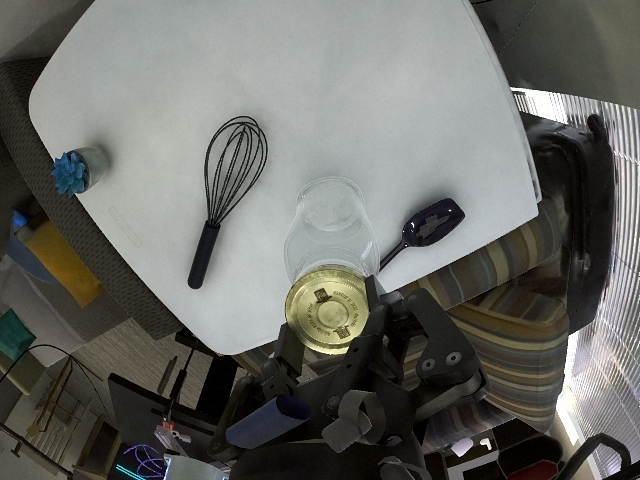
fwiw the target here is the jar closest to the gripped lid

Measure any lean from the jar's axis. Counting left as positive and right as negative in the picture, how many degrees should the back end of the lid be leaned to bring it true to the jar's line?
-7°

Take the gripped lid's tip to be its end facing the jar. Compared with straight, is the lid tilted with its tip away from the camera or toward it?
It's tilted with its tip away from the camera.

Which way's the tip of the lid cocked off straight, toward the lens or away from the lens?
Away
